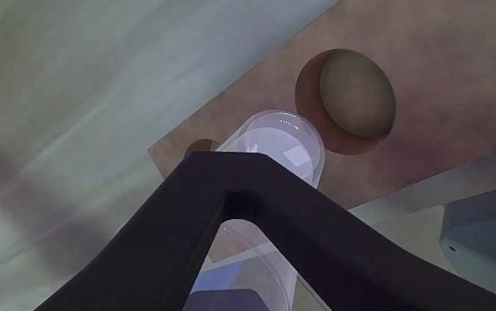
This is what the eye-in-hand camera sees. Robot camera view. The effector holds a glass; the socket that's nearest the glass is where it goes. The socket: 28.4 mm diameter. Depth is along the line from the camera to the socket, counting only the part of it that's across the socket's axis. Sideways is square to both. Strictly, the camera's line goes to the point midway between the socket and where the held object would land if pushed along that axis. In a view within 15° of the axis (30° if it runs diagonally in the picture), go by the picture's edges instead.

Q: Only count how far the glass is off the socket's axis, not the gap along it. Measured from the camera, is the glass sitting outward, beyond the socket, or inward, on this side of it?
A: Outward
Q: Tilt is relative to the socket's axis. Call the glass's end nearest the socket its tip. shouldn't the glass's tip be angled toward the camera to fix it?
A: yes
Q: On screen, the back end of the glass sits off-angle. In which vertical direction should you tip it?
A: Up
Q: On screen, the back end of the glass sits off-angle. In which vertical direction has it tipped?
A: Down
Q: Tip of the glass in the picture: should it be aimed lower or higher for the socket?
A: lower
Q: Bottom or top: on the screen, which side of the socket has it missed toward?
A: bottom
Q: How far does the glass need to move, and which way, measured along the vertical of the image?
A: 1.6 mm toward the top
